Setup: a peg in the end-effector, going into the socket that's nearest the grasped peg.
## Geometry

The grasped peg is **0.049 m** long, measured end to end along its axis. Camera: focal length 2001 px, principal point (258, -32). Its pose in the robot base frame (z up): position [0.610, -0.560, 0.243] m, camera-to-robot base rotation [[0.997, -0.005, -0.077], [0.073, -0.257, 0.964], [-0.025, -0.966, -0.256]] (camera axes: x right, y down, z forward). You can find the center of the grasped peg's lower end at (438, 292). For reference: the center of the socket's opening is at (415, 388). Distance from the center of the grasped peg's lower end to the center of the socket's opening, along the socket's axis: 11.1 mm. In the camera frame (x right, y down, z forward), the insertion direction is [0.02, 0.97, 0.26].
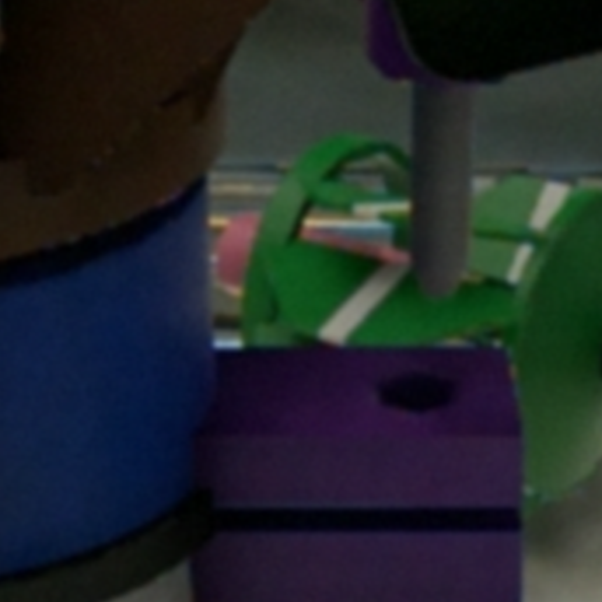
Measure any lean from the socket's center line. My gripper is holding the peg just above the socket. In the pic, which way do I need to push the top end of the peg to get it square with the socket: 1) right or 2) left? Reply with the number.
2
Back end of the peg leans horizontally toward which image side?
Right
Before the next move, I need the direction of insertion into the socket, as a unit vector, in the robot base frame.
[0.00, 0.00, -1.00]
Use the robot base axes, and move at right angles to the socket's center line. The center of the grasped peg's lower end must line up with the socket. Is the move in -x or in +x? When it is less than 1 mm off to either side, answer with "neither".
-x
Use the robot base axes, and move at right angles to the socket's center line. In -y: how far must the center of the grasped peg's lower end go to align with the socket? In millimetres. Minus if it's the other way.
-1.6
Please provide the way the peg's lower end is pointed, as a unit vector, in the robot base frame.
[-0.03, 0.06, -1.00]
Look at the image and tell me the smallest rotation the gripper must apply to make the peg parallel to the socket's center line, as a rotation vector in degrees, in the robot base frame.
[-3, -2, 0]
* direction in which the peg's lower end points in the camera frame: [0.00, 0.95, 0.31]
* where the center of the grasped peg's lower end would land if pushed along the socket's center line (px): (438, 396)
